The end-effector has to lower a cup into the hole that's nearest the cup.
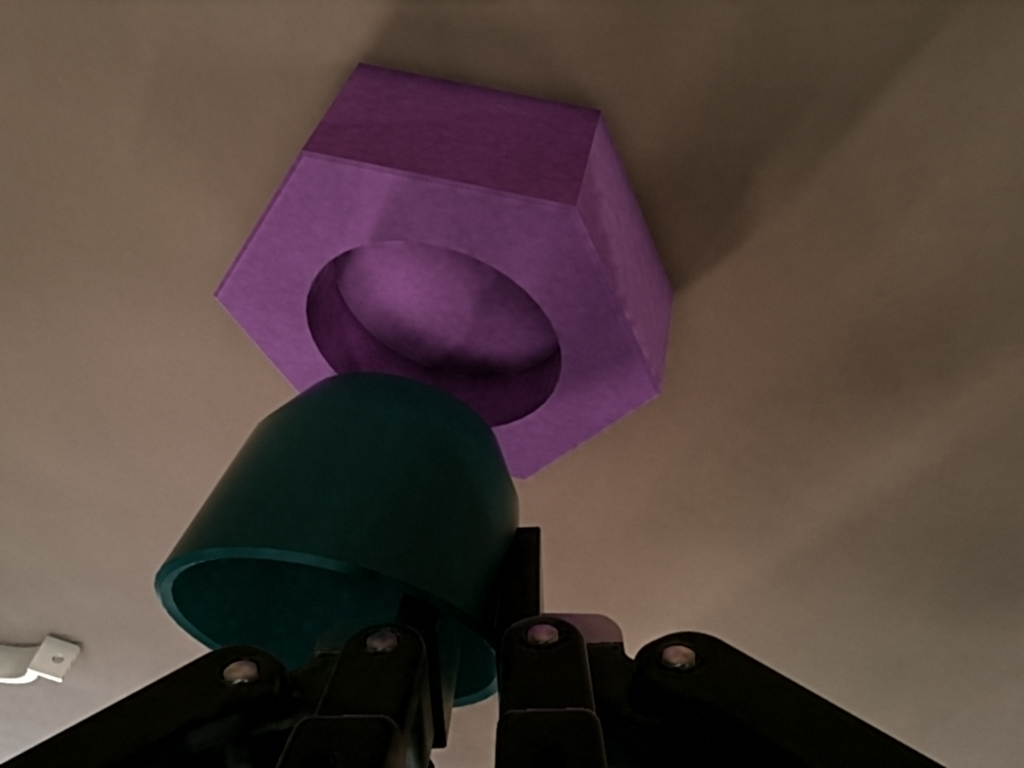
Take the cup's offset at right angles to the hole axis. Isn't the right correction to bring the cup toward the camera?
Yes
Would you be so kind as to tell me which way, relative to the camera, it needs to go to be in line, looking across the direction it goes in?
Toward the camera
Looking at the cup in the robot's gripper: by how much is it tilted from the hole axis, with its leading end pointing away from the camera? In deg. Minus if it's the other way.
-1.2
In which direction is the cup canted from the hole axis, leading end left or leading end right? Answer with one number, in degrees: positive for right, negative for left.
-2.4
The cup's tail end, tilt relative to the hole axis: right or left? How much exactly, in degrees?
right, 2.4°
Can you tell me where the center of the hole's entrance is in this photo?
(432, 345)
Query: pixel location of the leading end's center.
(398, 440)
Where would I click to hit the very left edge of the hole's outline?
(306, 297)
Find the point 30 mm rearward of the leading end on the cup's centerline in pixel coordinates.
(357, 568)
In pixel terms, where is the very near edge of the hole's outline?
(466, 254)
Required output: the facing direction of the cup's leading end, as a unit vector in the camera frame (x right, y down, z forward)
[0.17, -0.76, 0.62]
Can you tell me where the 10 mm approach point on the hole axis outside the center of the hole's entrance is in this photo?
(419, 378)
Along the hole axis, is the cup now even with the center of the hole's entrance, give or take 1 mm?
no
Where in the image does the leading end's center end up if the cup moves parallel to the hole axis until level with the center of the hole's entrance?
(427, 364)
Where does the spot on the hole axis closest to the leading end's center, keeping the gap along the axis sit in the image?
(403, 421)
